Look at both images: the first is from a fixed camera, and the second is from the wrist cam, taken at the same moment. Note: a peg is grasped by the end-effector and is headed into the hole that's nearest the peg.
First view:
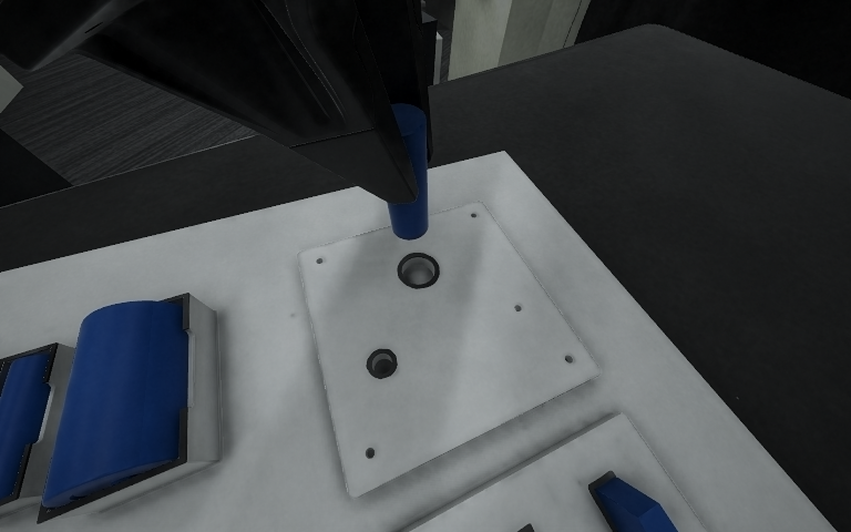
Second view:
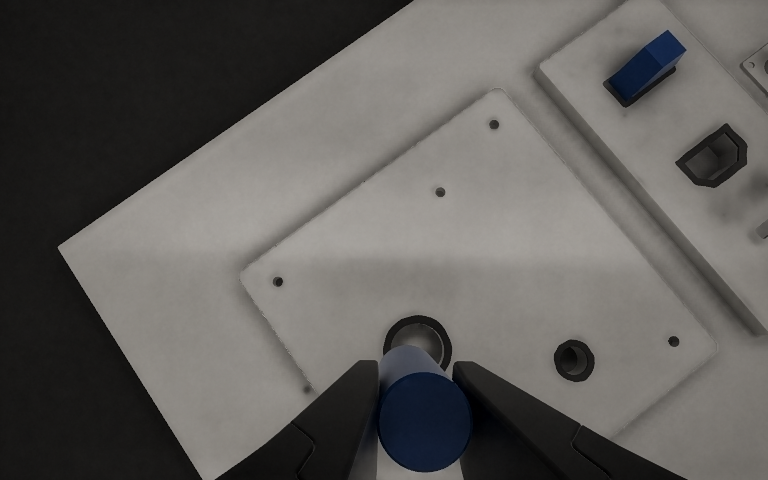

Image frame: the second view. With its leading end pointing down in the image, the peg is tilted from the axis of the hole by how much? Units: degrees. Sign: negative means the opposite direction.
-4
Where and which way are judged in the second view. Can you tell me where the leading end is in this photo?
[407, 376]
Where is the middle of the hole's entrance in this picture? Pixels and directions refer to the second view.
[417, 350]
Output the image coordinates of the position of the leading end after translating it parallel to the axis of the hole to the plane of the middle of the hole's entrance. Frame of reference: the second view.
[405, 367]
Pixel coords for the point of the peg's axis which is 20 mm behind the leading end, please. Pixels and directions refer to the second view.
[412, 390]
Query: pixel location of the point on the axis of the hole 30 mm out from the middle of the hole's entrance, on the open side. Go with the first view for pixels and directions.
[419, 233]
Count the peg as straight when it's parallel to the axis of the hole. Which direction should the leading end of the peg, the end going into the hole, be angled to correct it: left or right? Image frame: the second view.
right
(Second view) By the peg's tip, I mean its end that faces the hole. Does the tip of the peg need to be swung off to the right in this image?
Yes.
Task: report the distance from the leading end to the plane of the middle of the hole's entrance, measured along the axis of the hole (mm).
28.4
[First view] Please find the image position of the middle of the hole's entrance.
[418, 269]
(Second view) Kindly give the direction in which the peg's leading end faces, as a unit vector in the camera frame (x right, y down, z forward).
[-0.02, 0.11, 0.99]
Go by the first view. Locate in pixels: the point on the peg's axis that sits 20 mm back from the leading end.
[406, 193]
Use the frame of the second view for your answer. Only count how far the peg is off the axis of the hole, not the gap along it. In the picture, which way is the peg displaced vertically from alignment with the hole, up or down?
Down
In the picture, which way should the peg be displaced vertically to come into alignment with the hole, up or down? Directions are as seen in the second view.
Up
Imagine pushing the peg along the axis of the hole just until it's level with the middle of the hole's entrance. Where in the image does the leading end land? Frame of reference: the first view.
[410, 261]
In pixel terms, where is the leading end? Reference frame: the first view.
[410, 226]
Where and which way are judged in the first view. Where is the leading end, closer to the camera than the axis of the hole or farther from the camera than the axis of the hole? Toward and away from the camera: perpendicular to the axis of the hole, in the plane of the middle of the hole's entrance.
Farther
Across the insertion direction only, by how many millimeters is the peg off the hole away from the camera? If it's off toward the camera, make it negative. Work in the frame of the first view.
+5.0 mm
